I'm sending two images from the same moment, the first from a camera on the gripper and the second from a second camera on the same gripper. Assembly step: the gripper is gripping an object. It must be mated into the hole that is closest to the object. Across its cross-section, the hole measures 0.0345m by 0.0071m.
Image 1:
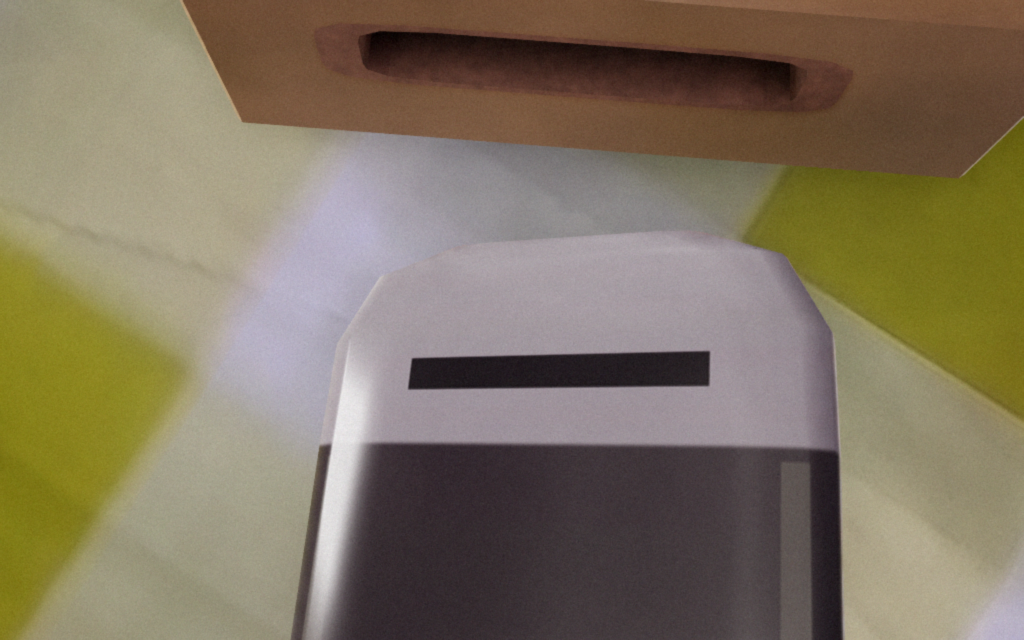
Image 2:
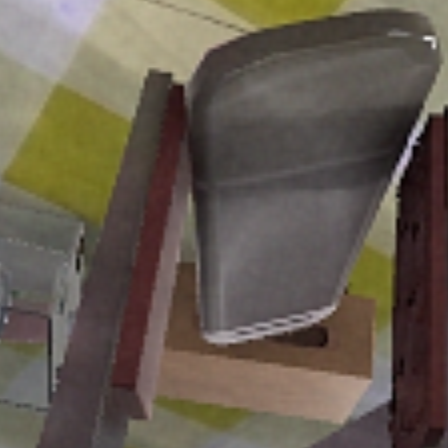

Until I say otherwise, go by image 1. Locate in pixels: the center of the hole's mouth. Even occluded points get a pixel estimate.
(580, 69)

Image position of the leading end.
(576, 248)

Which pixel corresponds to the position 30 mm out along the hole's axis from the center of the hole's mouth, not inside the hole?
(556, 451)

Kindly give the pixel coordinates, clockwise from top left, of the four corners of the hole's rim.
(354, 26), (815, 62), (788, 109), (365, 76)

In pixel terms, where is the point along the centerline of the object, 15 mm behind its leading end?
(561, 467)

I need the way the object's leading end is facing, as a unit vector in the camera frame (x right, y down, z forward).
[0.09, -0.94, 0.32]

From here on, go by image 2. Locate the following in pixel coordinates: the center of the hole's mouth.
(266, 328)

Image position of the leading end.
(266, 326)

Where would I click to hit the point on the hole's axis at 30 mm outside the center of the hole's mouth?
(272, 288)

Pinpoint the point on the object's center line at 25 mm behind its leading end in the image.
(272, 292)

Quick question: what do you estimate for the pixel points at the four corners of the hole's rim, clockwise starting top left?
(206, 307), (329, 325), (326, 350), (202, 332)

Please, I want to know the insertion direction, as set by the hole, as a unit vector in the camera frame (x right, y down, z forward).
[-0.03, 0.50, 0.87]

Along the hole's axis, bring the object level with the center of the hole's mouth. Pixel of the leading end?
(263, 346)

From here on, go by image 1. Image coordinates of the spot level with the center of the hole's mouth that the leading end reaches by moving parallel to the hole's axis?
(589, 33)

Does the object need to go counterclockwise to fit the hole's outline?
No

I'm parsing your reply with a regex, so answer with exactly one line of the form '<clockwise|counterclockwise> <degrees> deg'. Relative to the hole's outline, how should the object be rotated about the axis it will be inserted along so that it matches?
clockwise 21 deg

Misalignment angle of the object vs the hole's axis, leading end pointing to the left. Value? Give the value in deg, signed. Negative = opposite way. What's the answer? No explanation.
-1

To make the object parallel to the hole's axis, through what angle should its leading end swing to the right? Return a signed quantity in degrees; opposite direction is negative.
-1

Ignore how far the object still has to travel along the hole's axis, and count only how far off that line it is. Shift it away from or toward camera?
Away

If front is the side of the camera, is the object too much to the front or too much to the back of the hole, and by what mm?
Too much to the front, 5.0 mm.

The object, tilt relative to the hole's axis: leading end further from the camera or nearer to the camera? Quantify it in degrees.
1° further

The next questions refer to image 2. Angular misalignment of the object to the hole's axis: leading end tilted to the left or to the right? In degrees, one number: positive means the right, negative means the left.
-1

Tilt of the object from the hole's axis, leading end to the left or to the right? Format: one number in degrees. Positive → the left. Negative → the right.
1

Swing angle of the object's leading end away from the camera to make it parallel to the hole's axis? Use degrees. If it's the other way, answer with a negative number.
-1
